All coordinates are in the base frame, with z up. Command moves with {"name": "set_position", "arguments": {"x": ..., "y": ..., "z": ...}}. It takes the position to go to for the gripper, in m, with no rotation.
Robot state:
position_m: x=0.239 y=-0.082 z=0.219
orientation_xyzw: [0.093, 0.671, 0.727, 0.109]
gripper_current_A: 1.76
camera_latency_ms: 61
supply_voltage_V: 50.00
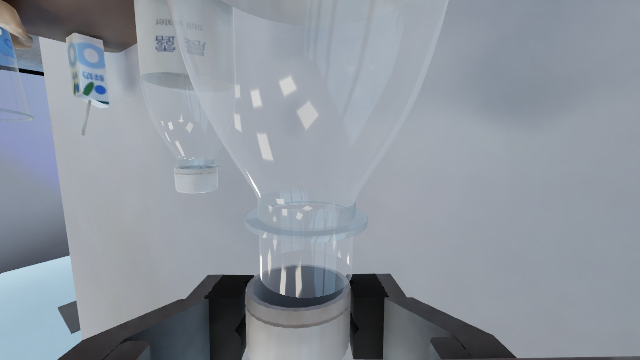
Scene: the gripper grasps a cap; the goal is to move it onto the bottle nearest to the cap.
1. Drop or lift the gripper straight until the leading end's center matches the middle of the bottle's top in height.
{"name": "set_position", "arguments": {"x": 0.239, "y": -0.082, "z": 0.199}}
